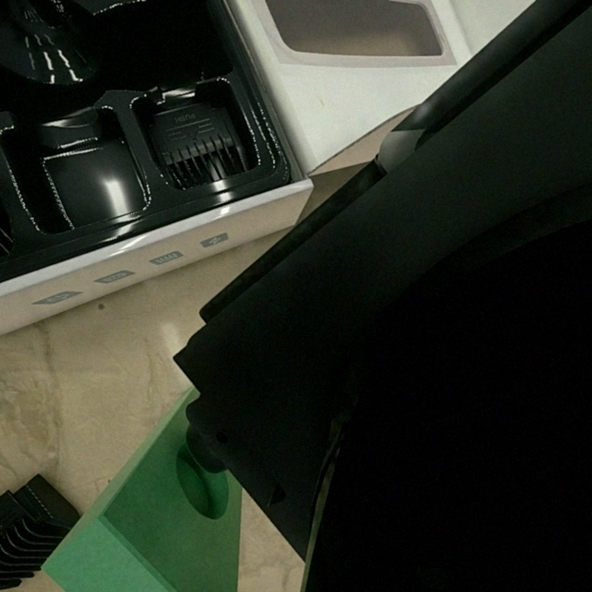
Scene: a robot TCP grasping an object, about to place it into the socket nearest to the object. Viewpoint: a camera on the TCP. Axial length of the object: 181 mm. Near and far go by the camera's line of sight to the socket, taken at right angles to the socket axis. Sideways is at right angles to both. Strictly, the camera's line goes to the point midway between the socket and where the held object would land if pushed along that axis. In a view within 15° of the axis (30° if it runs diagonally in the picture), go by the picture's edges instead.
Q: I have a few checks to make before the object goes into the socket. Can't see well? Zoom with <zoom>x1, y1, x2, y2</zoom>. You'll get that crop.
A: <zoom>60, 350, 270, 560</zoom>
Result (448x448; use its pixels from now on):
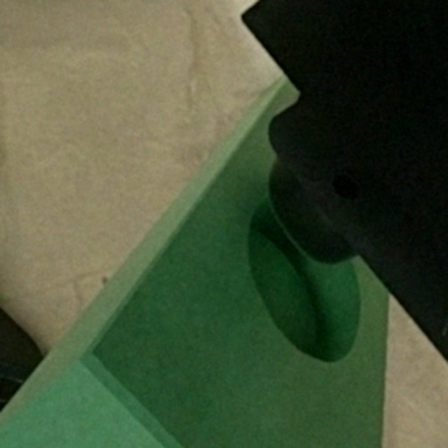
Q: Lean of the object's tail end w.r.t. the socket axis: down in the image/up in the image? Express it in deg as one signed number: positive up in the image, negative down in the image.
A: 0
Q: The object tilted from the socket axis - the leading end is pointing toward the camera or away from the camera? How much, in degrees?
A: Toward, 6 degrees
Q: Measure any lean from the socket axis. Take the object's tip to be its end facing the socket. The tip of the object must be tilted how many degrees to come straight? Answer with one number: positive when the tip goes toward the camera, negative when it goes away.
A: -6°
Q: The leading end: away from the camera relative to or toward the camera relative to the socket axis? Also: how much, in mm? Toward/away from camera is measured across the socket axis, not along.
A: Away, 0.7 mm
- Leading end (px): (294, 218)
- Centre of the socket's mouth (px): (308, 266)
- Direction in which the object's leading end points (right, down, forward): [-0.76, 0.59, -0.28]
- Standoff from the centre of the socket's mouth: 2.1 mm
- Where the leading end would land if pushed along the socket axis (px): (285, 226)
